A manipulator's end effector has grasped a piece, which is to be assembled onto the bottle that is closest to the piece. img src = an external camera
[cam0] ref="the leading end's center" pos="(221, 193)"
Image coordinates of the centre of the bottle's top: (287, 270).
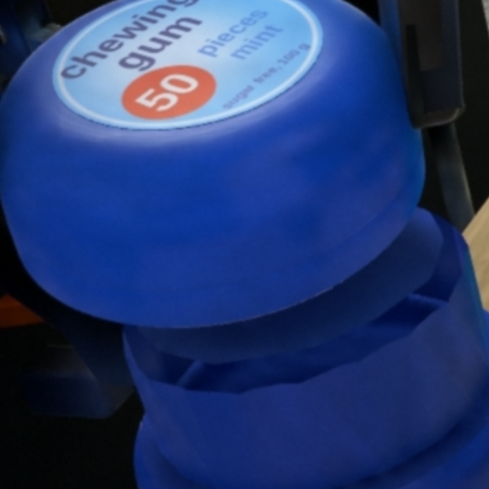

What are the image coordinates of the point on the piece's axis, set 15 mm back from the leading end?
(197, 96)

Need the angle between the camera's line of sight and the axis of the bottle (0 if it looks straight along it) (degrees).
64

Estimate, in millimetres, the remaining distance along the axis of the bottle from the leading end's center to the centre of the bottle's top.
12.1 mm

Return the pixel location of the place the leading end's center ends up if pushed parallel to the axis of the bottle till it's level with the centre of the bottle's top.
(246, 271)

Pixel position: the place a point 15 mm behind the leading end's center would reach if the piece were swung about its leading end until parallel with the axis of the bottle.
(187, 88)

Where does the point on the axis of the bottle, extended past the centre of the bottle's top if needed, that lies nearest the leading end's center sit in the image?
(263, 190)

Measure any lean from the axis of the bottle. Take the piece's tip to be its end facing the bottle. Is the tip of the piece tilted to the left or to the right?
The tip is tilted to the left.

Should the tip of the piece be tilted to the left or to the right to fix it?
The tip should be tilted to the right.

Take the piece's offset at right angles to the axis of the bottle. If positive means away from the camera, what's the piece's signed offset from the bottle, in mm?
+3.4 mm

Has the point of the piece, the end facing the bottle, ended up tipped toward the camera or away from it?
Away from it

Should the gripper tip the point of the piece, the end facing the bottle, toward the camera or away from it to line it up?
Toward the camera

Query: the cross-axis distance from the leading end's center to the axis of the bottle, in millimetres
6.3
